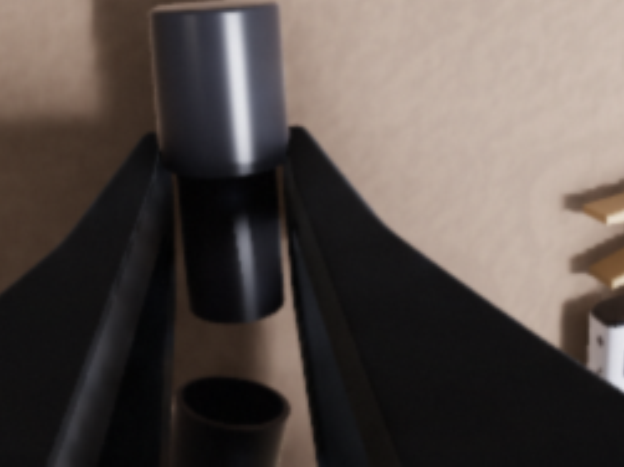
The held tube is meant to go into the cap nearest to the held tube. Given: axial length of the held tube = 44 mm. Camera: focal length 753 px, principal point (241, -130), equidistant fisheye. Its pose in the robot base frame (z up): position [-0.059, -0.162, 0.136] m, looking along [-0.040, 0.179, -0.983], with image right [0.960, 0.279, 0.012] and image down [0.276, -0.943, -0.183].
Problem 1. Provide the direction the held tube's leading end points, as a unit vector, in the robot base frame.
[0.34, -0.94, -0.07]
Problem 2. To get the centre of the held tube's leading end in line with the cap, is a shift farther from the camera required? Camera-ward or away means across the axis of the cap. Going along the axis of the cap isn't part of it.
Yes
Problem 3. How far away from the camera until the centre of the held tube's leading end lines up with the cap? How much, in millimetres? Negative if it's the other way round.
+2.7
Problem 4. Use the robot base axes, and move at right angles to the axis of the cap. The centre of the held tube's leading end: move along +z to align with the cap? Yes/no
No
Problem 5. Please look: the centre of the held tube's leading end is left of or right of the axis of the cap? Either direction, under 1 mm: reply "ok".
Left
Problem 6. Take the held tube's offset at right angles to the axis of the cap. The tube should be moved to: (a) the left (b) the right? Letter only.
b
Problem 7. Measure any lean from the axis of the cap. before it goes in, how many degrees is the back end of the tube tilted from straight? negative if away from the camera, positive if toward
+5.0°
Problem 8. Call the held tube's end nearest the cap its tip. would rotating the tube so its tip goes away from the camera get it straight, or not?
no
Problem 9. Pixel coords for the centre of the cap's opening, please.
(232, 400)
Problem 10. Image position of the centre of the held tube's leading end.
(236, 302)
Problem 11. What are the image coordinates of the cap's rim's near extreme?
(228, 424)
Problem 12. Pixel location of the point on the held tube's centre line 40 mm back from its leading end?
(216, 31)
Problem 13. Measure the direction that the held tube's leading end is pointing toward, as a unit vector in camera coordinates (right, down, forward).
[0.07, 0.99, -0.11]
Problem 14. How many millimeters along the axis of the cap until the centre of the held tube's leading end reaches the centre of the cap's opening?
18.1 mm
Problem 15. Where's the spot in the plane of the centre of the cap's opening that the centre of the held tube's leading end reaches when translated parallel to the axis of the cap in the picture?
(218, 406)
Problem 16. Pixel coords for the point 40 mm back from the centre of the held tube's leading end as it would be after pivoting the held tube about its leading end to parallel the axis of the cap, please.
(279, 32)
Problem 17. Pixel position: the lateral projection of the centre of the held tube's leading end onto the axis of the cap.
(251, 298)
